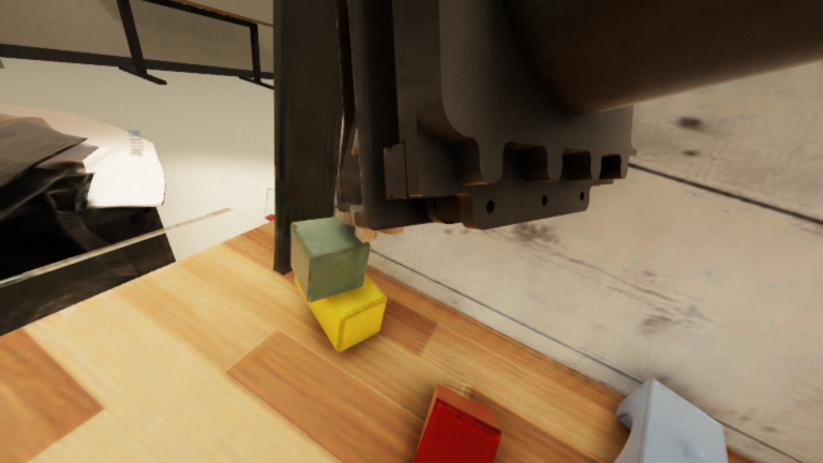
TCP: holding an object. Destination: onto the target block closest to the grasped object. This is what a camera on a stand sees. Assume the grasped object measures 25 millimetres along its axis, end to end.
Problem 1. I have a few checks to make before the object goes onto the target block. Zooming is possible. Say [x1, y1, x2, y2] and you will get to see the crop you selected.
[180, 160, 450, 430]
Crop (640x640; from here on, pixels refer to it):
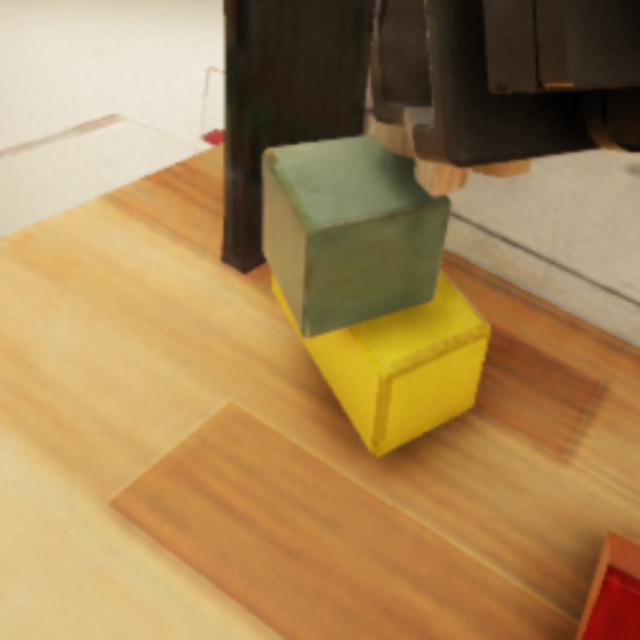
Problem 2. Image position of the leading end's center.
[451, 154]
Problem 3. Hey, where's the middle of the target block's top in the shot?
[357, 173]
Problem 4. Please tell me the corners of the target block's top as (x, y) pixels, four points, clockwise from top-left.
[261, 146], [394, 129], [454, 200], [308, 230]
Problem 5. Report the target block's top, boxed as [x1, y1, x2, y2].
[261, 129, 454, 230]
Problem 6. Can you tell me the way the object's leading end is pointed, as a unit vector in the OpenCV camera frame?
[-0.22, 0.83, 0.51]
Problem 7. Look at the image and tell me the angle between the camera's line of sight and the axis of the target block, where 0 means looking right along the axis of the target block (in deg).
56
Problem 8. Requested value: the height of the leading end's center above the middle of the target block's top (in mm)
4
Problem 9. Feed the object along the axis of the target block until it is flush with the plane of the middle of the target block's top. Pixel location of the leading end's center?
[449, 171]
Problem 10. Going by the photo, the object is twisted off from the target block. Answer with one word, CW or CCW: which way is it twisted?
CCW
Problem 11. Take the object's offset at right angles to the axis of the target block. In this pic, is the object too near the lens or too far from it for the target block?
Too far
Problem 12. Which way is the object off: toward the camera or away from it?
Away from the camera, 5 mm.
